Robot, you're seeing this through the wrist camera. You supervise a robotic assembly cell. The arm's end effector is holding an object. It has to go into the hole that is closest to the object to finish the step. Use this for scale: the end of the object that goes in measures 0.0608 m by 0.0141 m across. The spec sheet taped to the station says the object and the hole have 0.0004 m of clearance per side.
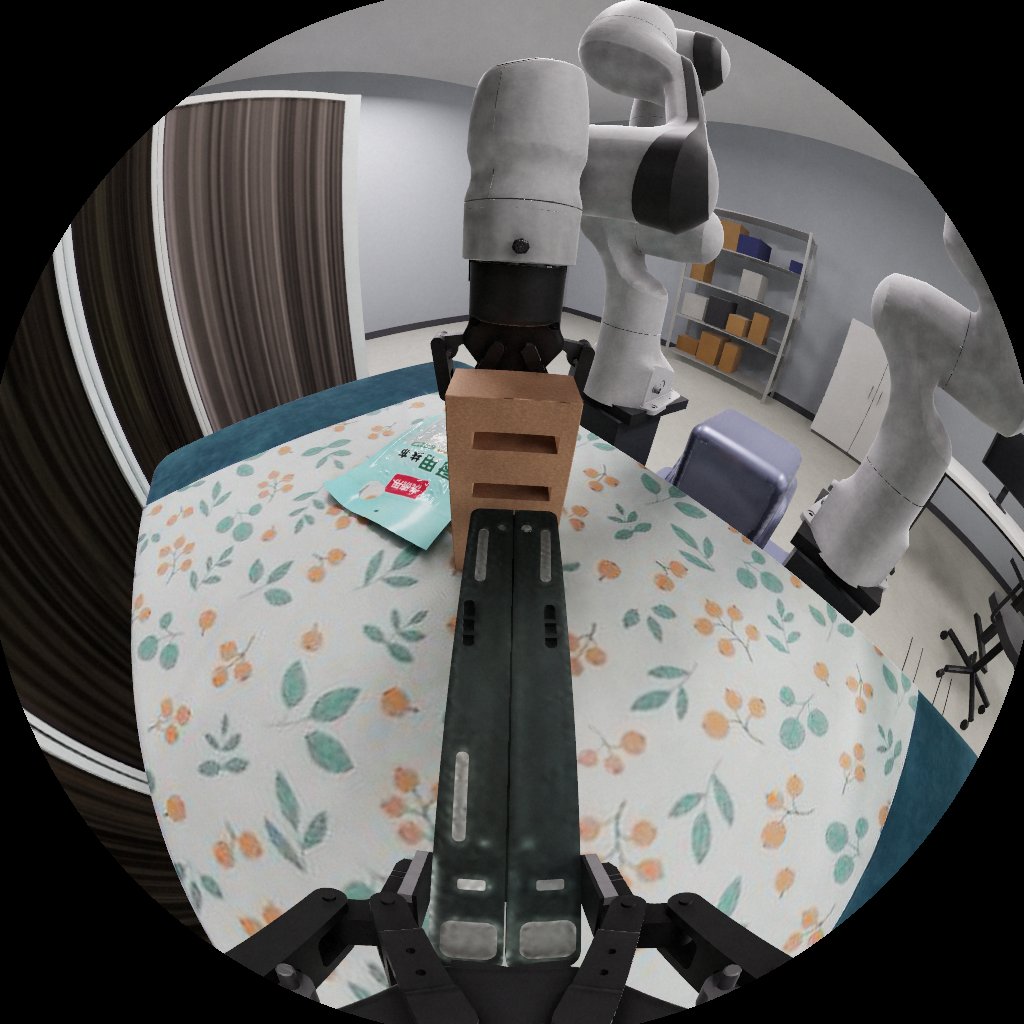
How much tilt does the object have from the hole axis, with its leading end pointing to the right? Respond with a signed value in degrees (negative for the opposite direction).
0.5
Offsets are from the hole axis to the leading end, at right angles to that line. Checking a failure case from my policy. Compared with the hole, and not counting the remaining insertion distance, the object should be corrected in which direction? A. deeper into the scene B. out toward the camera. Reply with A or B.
B
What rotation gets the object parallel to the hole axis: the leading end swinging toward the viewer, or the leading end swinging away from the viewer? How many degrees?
0.5 degrees toward
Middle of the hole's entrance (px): x=511, y=492
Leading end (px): x=513, y=516
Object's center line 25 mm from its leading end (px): x=513, y=541
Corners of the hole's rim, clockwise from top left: x=471, y=482, x=552, y=486, x=549, y=501, x=471, y=497
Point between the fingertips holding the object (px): x=506, y=874
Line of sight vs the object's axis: 42.7 degrees
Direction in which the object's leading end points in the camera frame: [0.02, -0.67, 0.74]
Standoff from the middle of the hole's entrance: 25.7 mm
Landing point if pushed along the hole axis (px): x=513, y=494
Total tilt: 0.7 degrees
